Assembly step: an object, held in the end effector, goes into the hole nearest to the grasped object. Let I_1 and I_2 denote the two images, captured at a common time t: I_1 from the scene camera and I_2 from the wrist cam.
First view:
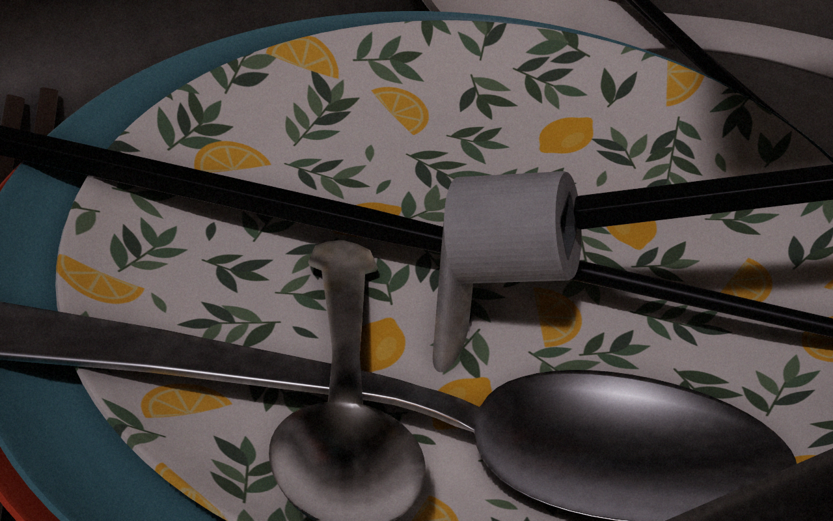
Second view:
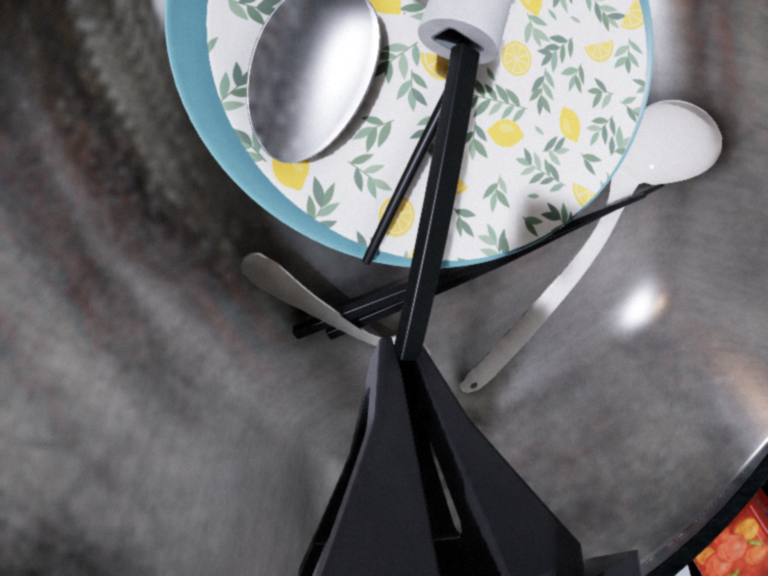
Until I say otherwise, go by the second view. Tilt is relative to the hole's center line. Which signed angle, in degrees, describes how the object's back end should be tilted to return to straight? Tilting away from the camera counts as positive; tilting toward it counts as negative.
-3°

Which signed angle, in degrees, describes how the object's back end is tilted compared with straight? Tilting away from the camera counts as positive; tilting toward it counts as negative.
+3°

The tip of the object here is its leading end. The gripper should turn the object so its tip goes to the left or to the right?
So the tip goes to the right.

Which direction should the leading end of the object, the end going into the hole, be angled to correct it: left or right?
right

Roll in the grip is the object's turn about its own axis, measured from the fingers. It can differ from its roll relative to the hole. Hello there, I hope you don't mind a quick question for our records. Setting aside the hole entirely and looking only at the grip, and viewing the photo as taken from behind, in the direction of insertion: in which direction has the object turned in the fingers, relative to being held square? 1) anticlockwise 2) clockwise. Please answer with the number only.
2

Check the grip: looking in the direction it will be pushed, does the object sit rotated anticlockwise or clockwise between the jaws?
It sits rotated clockwise between the jaws.

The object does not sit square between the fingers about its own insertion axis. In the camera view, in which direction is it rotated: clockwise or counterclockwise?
Clockwise

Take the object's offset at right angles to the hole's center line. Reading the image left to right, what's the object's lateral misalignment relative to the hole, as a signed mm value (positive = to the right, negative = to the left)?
+2.7 mm
